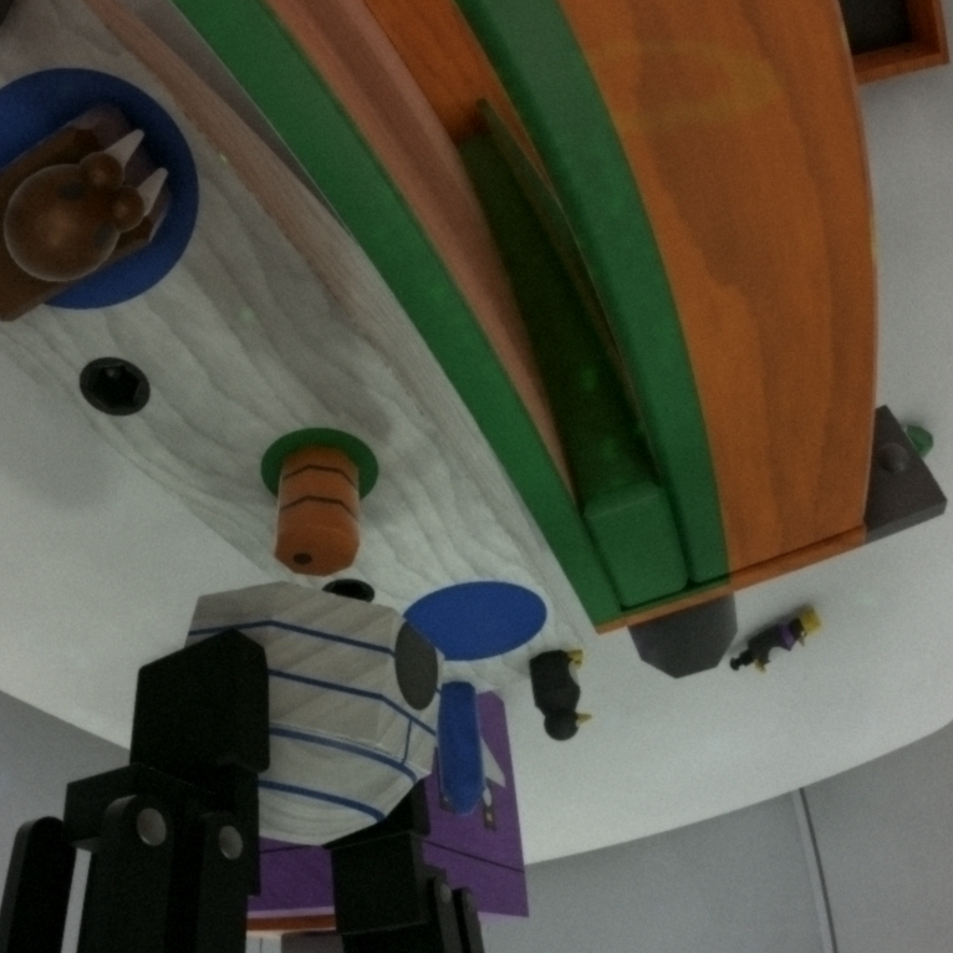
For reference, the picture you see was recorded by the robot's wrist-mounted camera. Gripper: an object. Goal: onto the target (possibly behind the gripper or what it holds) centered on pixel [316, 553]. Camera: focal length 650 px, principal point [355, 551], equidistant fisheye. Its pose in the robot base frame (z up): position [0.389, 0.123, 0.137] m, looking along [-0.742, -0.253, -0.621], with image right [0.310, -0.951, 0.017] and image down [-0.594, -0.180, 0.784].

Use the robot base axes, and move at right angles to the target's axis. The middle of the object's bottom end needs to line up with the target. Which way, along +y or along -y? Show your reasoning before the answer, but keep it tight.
Move right ≈ -0.2 mm, along [0.25, -0.97, 0.00]
Move to the far side ≈ 3.5 mm, along [-0.97, -0.25, 0.00]
y: -0.2 × -0.97 + 3.5 × -0.25 = -0.7 mm
Final answer: -y

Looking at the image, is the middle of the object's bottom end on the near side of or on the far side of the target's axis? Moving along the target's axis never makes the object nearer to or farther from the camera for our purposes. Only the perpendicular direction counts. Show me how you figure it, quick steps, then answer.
Leading end at [315, 644], target at [316, 553]
Gap along the axis ≈ 21.1 mm
Pushed straight on, it lands at [317, 541]
Its miss has a component of 12.2 px to the near side
Scale that way ≈ 3.47 px/mm
Offset = 12.2 / 3.47 = 3.5 mm
Final answer: Near side

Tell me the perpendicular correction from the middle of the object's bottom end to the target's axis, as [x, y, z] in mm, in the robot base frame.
[-3.4, -0.7, 0.0]

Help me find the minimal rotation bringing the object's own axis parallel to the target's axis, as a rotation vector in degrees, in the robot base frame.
[7, 9, 0]

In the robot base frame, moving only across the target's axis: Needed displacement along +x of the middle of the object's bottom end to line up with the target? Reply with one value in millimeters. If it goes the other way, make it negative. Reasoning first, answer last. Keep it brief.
Move right ≈ -0.2 mm, along [0.25, -0.97, 0.00]
Move to the far side ≈ 3.5 mm, along [-0.97, -0.25, 0.00]
x: -0.2 × 0.25 + 3.5 × -0.97 = -3.4 mm
Final answer: -3.4

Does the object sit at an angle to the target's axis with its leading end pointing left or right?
Right

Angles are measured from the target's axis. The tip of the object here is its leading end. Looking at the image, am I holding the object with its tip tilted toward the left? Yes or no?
No

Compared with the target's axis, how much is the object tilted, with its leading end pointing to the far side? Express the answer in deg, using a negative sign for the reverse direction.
-7

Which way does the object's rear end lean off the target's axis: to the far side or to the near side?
Far side

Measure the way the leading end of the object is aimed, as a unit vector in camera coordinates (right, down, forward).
[0.15, -0.84, 0.52]

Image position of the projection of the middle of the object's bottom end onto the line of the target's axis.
[313, 655]
